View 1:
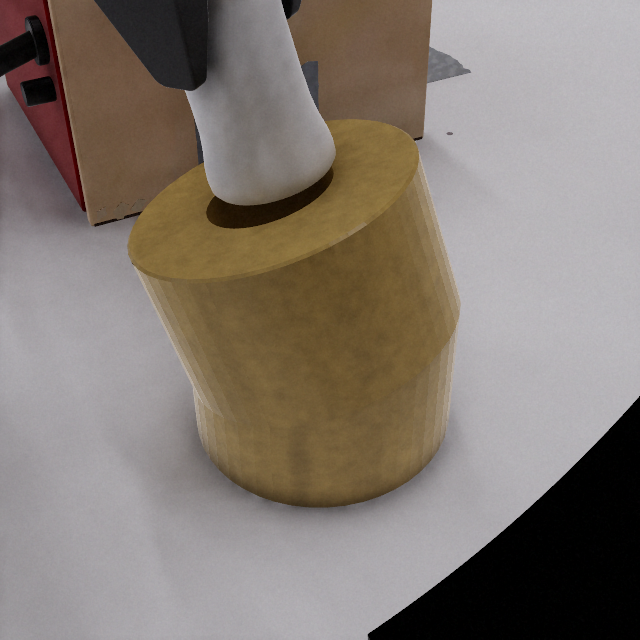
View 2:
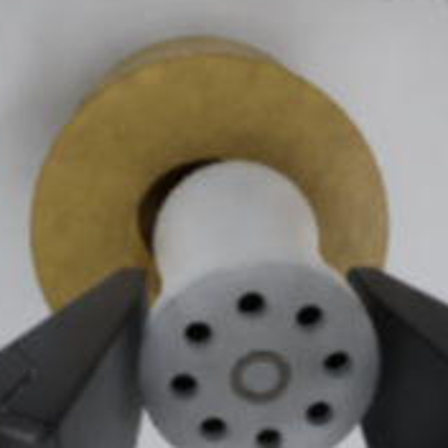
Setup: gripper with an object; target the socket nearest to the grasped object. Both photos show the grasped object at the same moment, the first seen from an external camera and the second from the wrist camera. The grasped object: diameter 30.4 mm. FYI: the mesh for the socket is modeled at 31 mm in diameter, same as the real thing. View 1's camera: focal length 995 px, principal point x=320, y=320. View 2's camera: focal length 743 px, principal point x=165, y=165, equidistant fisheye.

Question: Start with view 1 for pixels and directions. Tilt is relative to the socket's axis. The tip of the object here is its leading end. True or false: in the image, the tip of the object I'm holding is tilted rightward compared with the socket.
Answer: False
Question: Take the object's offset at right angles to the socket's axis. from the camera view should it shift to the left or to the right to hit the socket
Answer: to the left
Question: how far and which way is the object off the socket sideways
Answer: 2.7 mm right
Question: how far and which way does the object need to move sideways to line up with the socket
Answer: 2.7 mm left
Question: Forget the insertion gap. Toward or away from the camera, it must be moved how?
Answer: Toward the camera
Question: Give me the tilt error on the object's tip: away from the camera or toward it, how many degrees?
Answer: Away from the camera, 3°
